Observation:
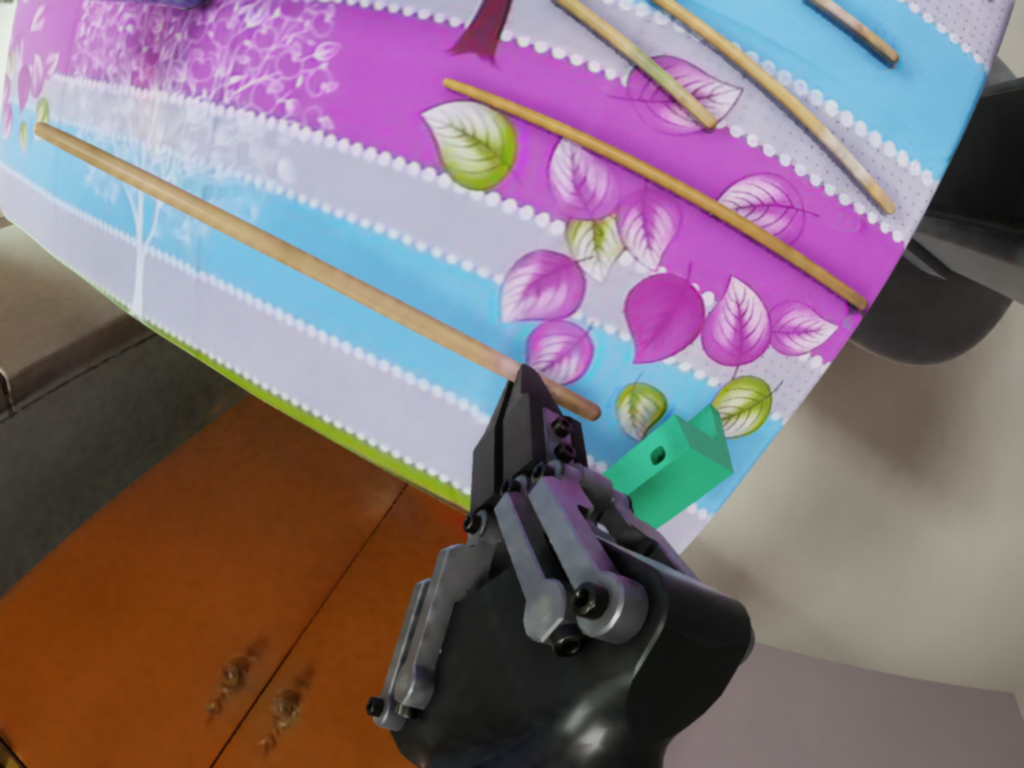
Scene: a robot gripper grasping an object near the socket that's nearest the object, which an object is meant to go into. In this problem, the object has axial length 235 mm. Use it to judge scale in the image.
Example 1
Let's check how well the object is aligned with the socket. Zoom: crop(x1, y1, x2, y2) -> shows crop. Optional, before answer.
crop(530, 370, 680, 520)
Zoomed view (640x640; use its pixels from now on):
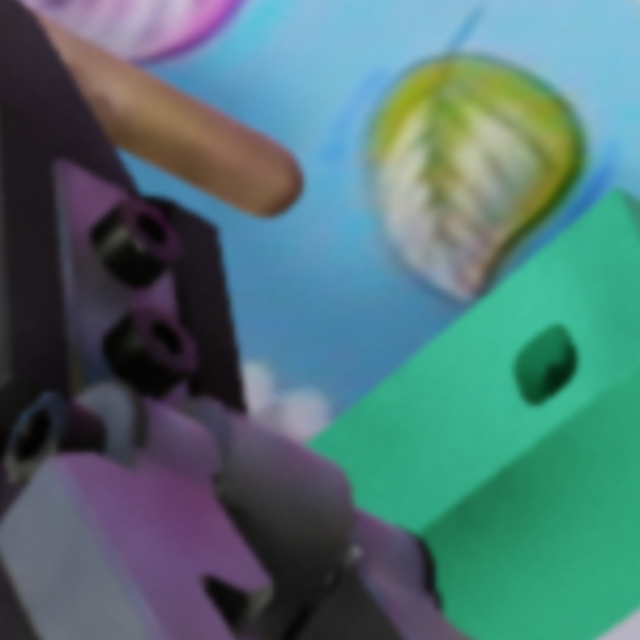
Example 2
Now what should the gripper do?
Move the object 3.0 mm down in the image and 9.7 mm towards the camera. Then push it straight in.
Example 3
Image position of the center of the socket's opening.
[545, 364]
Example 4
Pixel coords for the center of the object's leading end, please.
[291, 192]
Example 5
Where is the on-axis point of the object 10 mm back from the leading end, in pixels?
[212, 151]
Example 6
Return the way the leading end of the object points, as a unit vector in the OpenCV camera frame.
[0.80, 0.41, 0.44]
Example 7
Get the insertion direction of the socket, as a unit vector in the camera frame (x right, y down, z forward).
[0.79, 0.41, 0.46]
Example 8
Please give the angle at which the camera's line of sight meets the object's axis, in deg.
54
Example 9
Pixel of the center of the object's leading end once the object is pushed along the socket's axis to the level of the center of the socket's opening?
[500, 306]
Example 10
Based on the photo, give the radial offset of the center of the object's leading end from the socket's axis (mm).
10.1
